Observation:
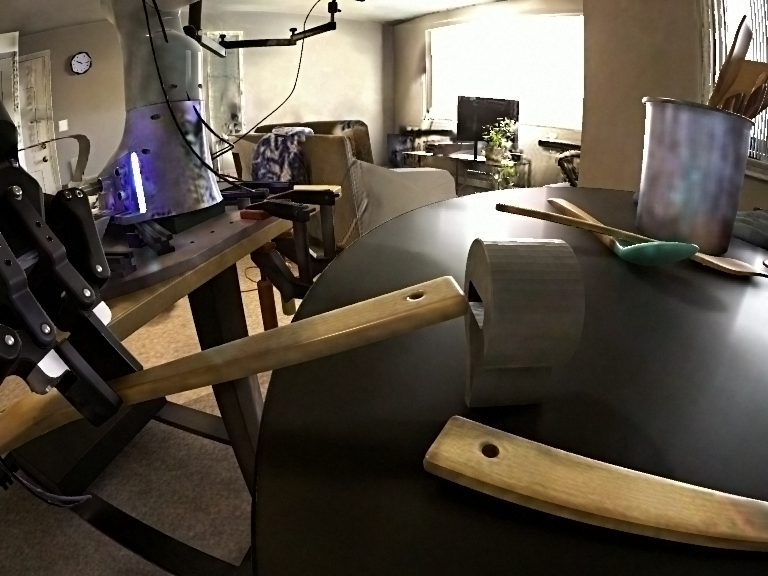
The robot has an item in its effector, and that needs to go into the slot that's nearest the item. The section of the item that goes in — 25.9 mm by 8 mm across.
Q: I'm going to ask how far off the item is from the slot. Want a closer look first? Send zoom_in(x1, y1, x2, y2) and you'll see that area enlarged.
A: zoom_in(190, 140, 510, 460)
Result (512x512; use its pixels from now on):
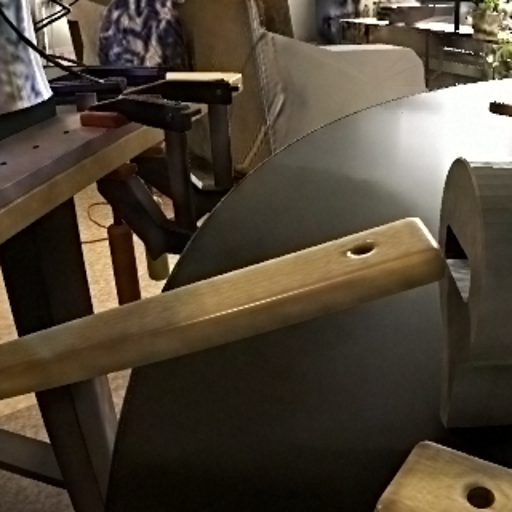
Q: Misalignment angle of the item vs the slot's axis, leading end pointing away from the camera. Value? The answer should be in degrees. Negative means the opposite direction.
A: -1
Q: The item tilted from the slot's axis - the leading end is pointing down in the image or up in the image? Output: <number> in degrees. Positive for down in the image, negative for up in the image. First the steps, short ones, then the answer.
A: Leading end at [434, 243]
50 mm back along its center line: [226, 309]
If it were straight, that would be at [215, 244]
The difference has a component of 65.5 px down in the image
At about 4.37 px/mm, that's 65.5 / 4.37 = 15.0 mm
Its back end leans asin(15.0 / 50) = 17° that way, so its leading end points up in the image
Final answer: -17
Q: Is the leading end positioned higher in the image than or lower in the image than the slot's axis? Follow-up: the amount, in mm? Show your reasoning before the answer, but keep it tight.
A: Leading end at [434, 243], slot at [456, 261]
Gap along the axis ≈ 4.9 mm
Pushed straight in, it lands at [455, 243]
Its miss has a component of 17.4 px up in the image
Scale that way ≈ 4.39 px/mm
Offset = 17.4 / 4.39 = 4.0 mm
Final answer: Higher, 4.0 mm
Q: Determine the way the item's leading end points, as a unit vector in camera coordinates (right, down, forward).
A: [0.95, -0.30, -0.03]
